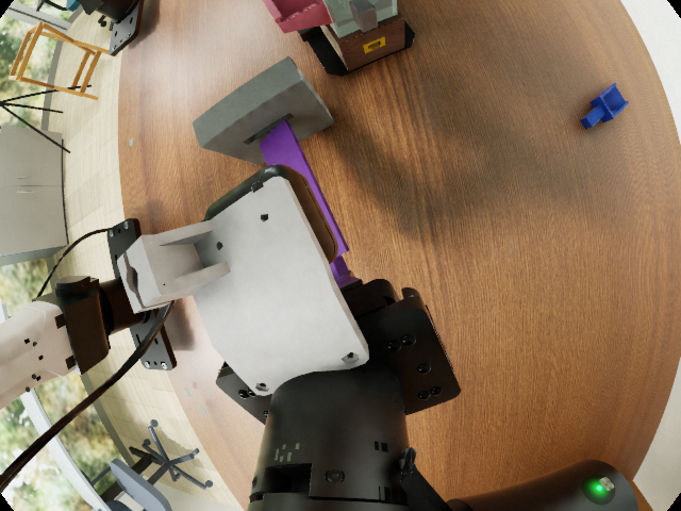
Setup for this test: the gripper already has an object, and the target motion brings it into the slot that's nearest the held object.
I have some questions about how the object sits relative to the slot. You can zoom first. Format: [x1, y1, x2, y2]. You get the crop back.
[240, 70, 350, 180]
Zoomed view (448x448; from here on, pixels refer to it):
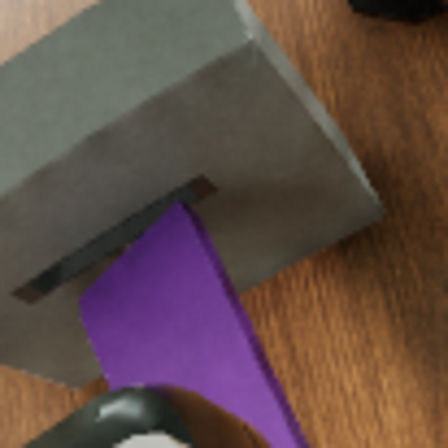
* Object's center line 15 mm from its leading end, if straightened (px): (157, 310)
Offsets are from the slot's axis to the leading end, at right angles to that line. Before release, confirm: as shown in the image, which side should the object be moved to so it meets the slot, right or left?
Left
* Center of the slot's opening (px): (112, 240)
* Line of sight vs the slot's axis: 63 deg
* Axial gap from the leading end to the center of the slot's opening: 3.5 mm
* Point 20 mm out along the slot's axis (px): (148, 321)
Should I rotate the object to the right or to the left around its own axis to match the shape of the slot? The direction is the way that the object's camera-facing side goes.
Right
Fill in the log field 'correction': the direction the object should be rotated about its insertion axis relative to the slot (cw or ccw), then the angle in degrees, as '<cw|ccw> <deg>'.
cw 20
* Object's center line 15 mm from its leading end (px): (155, 307)
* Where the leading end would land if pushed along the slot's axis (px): (123, 235)
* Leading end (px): (129, 249)
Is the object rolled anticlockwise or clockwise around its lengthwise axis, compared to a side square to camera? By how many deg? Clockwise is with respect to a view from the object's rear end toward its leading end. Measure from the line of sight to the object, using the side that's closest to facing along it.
36 deg anticlockwise
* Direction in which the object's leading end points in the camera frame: [-0.42, -0.90, 0.08]
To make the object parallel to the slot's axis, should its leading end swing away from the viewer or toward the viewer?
Toward
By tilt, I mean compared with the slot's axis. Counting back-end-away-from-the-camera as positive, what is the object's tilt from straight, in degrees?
-7 degrees
